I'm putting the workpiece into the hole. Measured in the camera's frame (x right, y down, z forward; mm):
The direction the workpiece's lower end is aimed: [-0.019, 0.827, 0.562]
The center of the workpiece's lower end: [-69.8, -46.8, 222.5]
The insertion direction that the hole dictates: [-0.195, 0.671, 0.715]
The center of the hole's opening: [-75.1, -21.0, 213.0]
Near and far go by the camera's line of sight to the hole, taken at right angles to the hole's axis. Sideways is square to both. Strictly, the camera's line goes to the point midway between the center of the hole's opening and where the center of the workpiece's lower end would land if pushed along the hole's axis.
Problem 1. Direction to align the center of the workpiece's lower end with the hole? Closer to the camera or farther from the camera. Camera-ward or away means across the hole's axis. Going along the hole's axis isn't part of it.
closer

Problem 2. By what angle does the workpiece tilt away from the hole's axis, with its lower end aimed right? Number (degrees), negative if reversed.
6

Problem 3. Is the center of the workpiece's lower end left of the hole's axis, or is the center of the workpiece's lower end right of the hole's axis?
right

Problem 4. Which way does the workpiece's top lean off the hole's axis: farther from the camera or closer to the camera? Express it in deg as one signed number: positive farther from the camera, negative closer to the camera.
15
